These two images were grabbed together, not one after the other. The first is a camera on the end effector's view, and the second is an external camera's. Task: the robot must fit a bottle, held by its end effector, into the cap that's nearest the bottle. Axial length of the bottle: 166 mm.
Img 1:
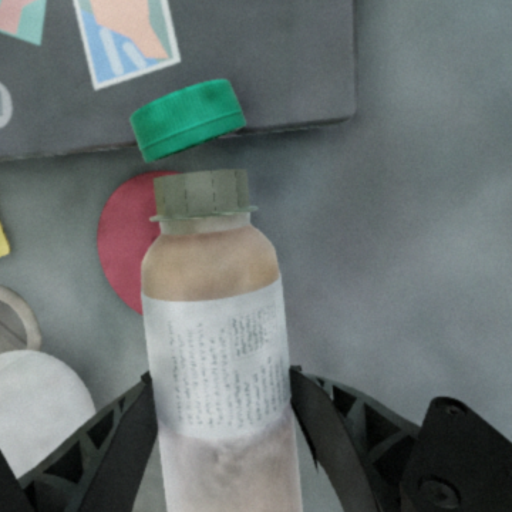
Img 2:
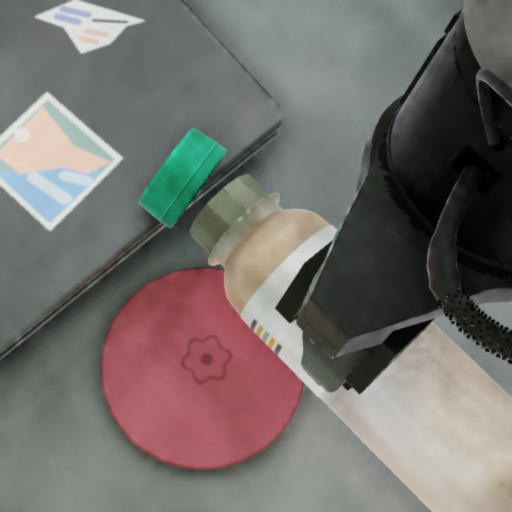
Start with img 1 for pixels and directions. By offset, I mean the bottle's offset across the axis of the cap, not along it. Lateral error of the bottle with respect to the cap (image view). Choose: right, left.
Left
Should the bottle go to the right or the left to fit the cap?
It should go to the right.
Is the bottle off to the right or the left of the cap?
It's off to the left.
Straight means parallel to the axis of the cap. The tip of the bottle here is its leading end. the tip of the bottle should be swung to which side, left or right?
left
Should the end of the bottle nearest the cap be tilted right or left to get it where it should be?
left
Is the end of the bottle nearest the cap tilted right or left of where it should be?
right
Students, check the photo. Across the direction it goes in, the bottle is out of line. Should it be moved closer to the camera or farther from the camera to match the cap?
Farther
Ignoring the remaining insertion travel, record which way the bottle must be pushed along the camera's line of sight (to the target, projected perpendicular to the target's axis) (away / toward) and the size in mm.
Away, 4 mm
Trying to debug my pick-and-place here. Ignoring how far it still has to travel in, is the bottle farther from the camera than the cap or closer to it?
Closer
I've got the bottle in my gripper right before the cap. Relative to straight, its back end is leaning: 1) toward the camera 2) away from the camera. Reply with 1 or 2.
1
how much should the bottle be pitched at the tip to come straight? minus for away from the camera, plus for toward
+6.9°
